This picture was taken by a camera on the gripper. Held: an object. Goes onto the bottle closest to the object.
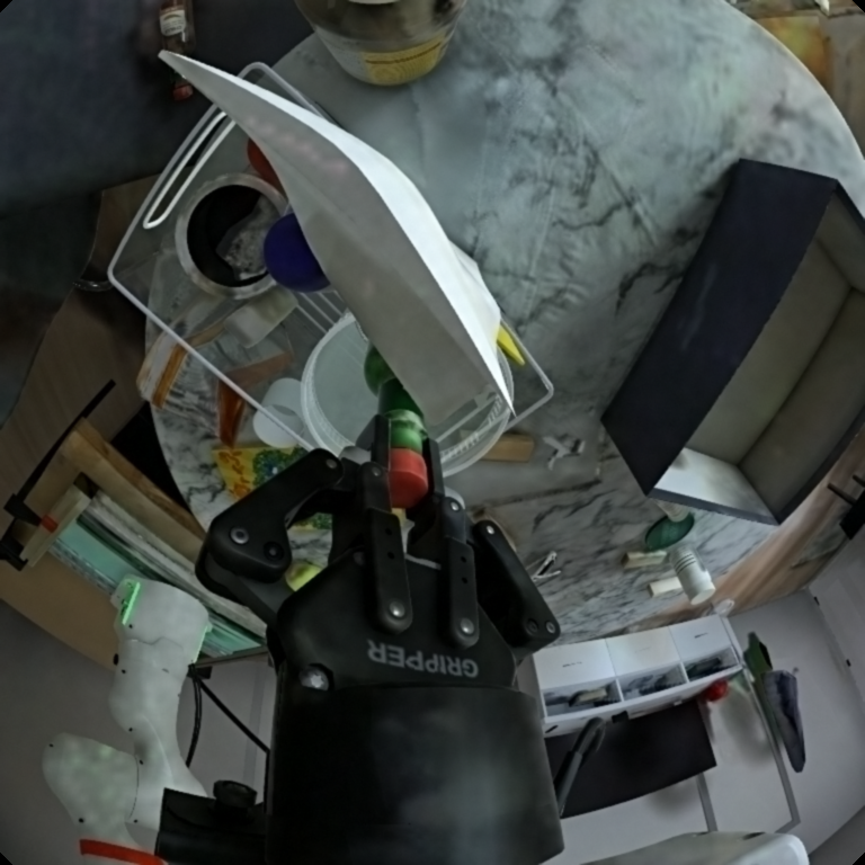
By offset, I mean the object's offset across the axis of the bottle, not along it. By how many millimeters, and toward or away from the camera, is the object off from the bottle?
1.6 mm toward the camera.
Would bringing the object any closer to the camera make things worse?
Yes
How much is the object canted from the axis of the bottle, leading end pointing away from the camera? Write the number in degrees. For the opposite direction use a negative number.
-0.4
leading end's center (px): (399, 467)
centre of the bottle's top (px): (399, 464)
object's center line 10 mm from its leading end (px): (399, 483)
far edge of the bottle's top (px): (399, 480)
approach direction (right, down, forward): [-0.06, -0.61, 0.79]
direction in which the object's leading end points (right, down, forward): [-0.07, -0.61, 0.79]
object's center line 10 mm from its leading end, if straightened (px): (399, 483)
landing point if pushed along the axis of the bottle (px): (399, 461)
